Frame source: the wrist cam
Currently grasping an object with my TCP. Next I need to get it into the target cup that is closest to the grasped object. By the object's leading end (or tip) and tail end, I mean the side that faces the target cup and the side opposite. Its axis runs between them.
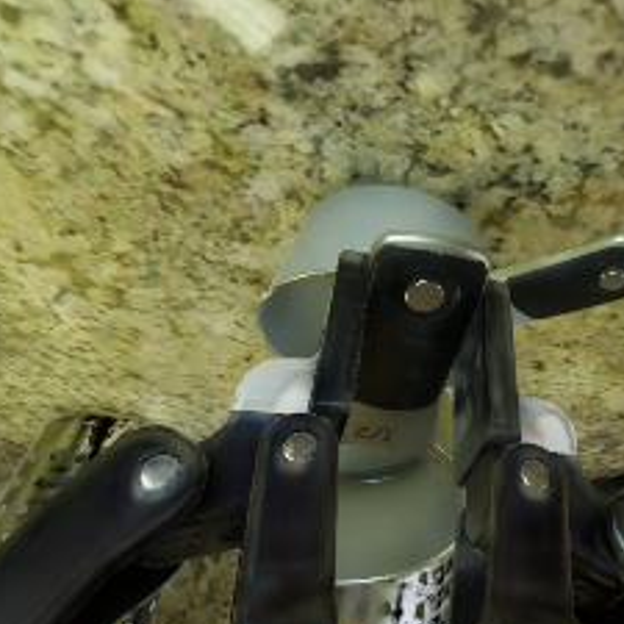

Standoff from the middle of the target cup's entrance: 28.1 mm
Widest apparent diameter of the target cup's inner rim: 229 px
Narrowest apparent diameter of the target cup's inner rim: 118 px
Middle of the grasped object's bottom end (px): x=356, y=418
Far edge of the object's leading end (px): x=345, y=477
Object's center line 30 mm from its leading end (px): x=347, y=507
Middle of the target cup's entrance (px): x=373, y=342
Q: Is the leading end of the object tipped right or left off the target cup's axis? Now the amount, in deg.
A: Left, 6°
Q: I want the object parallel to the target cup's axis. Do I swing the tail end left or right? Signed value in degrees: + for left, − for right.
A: 6
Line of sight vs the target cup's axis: 61°
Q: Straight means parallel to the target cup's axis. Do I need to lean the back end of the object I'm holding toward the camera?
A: No.
